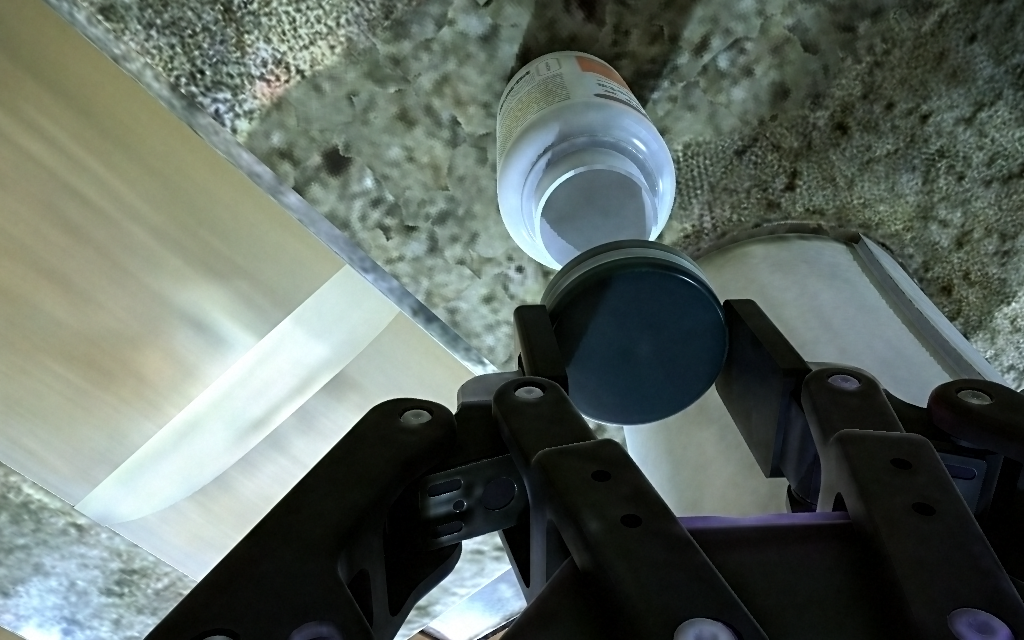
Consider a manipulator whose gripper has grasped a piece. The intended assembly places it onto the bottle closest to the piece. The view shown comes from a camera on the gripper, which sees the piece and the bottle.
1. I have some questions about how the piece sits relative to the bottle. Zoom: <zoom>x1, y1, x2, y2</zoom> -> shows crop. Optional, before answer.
<zoom>470, 70, 830, 430</zoom>
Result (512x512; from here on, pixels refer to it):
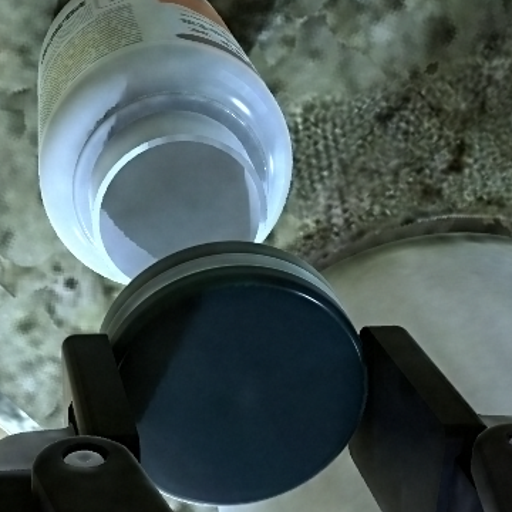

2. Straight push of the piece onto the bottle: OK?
Not yet. Move the piece 10.0 mm closer to the camera. Then push it straight on.
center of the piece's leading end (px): (221, 357)
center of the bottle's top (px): (179, 219)
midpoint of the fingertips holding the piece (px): (225, 386)
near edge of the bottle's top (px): (155, 138)
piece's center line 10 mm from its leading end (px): (231, 389)
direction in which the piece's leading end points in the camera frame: [-0.02, -0.48, 0.88]
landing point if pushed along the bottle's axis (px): (194, 267)
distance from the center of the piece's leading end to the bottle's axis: 10.0 mm
